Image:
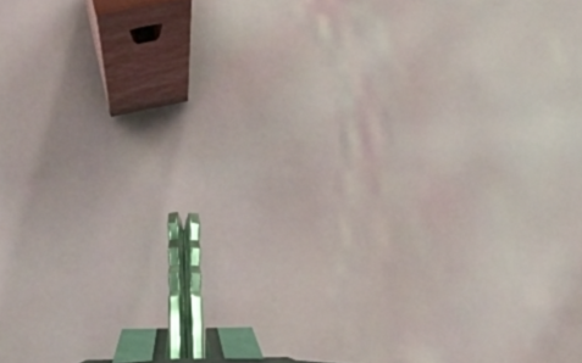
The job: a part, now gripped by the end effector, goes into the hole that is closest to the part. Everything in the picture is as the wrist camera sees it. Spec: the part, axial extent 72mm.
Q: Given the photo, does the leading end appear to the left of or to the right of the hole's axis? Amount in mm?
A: 1.0 mm left
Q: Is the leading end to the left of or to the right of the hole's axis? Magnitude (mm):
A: 1.0 mm left
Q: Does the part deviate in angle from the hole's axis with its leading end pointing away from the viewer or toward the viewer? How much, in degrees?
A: 26.2° away
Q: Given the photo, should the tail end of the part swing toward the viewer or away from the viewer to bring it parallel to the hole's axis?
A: away
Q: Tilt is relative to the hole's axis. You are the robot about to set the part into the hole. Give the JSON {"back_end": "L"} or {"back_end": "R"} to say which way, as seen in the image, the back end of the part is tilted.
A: {"back_end": "L"}
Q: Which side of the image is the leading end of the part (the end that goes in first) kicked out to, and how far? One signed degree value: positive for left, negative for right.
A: -9.1°
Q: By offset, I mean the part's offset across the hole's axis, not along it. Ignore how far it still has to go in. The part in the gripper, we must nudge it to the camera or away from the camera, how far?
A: Away from the camera, 2.1 mm.
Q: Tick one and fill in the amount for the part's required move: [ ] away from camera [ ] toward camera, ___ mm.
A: Away from camera, 2.1 mm
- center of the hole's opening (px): (146, 34)
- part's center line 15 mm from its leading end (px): (184, 293)
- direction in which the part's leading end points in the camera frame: [-0.03, -0.72, 0.69]
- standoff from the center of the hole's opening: 34.9 mm
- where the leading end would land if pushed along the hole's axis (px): (139, 31)
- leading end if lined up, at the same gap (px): (190, 221)
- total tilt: 27.6°
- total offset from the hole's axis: 2.3 mm
